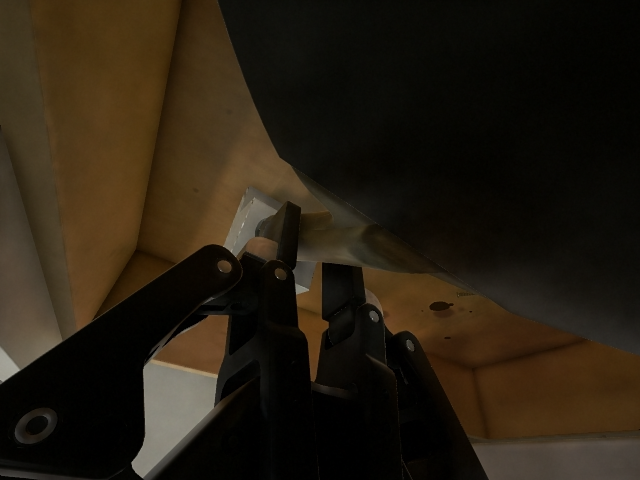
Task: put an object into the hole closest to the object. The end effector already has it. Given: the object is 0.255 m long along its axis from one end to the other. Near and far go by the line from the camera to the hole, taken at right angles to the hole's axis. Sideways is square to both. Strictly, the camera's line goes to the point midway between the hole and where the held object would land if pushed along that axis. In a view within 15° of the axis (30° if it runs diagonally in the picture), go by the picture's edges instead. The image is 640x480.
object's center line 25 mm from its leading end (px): [304, 238]
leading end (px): [285, 238]
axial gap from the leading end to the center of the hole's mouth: 4.5 mm
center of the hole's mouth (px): [281, 240]
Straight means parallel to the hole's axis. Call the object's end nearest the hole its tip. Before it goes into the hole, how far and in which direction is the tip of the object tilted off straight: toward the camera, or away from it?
14° away from the camera
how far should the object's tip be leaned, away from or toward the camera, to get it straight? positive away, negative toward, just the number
-14°
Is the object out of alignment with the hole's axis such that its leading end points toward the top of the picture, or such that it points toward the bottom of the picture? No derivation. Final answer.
up
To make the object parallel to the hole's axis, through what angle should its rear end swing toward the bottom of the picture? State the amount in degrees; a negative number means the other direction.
-12
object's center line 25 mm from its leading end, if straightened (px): [307, 223]
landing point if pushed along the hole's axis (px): [281, 240]
